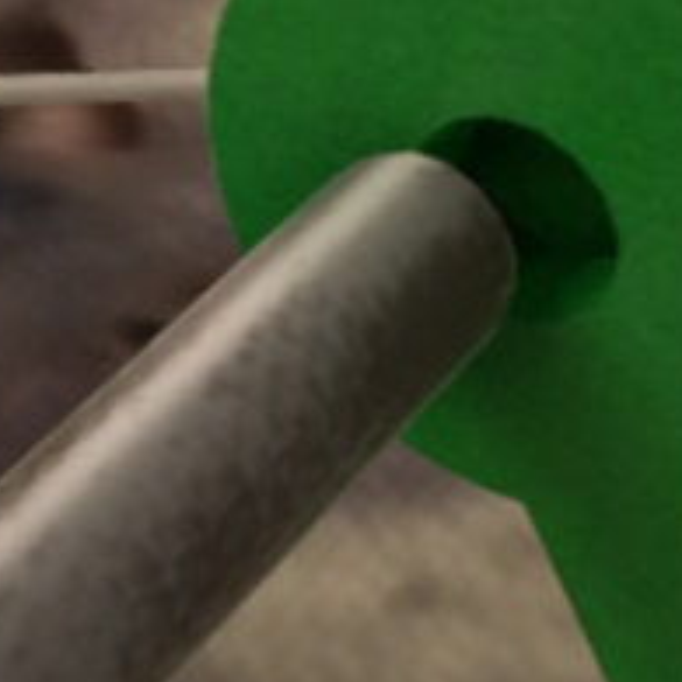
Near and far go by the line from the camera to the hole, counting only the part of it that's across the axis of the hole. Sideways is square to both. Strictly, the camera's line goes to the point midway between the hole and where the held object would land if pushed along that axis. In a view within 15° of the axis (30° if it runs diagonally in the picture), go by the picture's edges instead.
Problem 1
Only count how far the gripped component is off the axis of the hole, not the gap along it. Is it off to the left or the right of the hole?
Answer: left
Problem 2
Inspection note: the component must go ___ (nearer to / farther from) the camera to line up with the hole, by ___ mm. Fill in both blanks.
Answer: Nearer to, 8.8 mm
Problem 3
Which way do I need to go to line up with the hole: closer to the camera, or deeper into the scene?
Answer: Closer to the camera.
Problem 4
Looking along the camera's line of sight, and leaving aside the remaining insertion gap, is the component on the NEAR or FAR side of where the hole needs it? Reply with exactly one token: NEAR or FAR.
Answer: FAR
